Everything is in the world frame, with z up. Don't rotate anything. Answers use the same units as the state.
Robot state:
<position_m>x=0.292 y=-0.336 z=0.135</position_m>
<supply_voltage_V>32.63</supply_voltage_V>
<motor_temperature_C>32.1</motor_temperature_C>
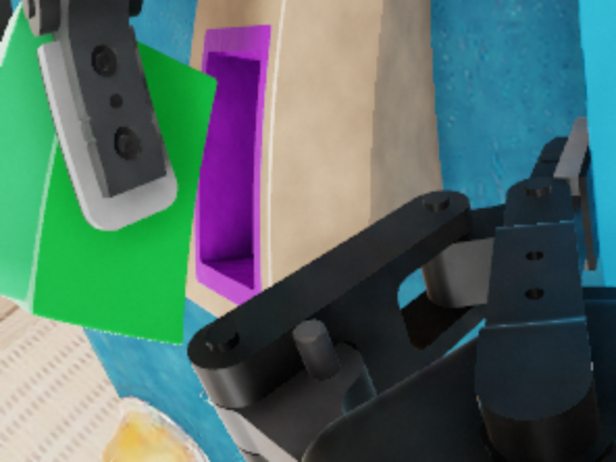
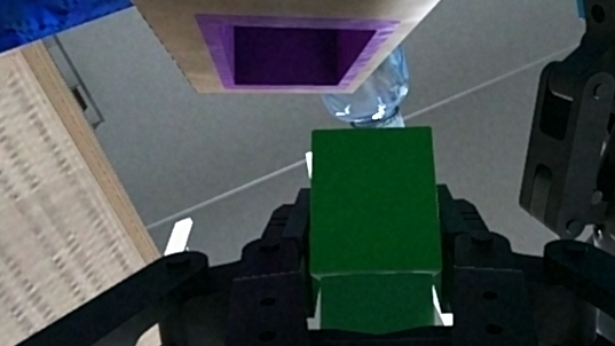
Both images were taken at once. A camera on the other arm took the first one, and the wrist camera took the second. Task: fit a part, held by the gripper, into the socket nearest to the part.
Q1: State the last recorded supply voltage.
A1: 32.63 V

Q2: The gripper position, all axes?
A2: x=0.292 y=-0.336 z=0.135

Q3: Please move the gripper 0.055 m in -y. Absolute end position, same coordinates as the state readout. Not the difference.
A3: x=0.292 y=-0.391 z=0.135
